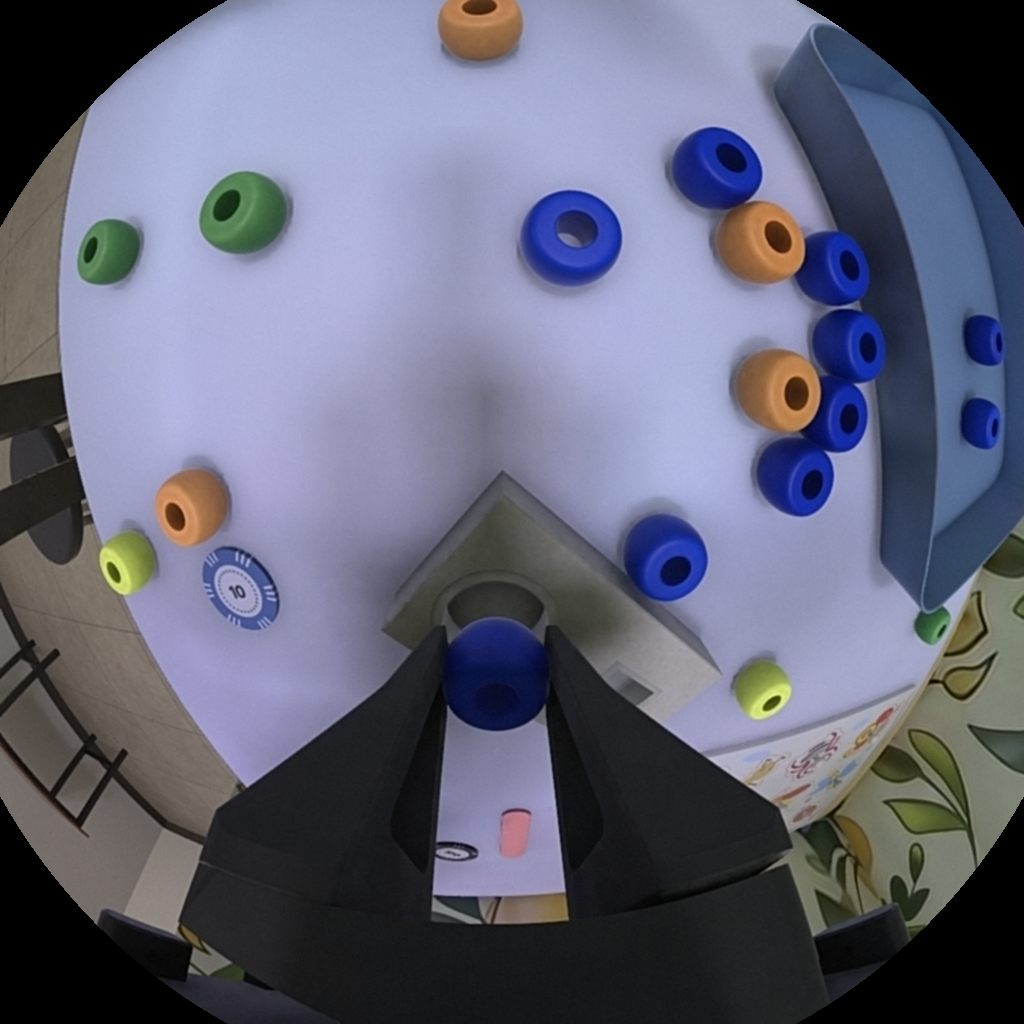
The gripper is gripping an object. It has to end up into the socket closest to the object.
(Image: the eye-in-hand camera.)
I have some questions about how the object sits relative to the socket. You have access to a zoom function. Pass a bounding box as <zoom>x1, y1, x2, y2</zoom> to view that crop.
<zoom>380, 530, 620, 770</zoom>
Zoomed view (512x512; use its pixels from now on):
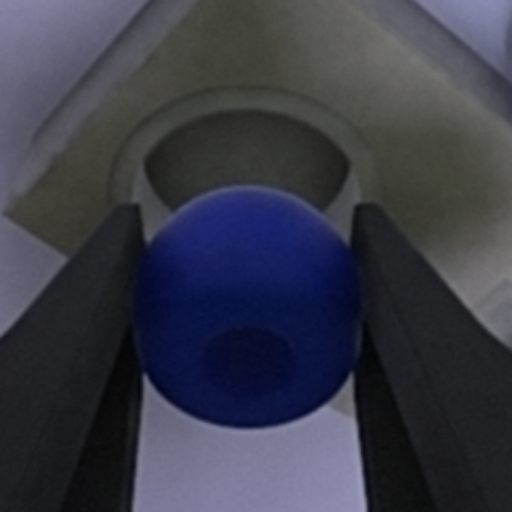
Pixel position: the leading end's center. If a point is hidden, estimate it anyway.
(247, 259)
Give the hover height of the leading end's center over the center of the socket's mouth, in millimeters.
12.4
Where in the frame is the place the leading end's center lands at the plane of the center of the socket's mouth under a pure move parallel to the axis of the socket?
(248, 204)
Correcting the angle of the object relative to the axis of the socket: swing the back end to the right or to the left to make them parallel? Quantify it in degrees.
0°
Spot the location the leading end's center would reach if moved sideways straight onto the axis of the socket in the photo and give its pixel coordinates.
(245, 260)
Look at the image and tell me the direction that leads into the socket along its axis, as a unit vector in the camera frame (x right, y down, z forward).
[-0.03, -0.36, 0.93]
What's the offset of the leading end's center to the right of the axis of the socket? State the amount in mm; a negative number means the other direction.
0.3
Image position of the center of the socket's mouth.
(246, 205)
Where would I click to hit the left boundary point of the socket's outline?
(132, 202)
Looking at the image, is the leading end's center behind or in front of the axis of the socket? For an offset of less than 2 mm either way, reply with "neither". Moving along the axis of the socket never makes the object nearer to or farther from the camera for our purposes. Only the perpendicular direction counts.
neither
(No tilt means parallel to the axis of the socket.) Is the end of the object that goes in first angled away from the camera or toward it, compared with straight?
away
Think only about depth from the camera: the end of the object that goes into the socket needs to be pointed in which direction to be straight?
Toward the camera
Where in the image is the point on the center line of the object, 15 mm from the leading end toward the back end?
(247, 329)
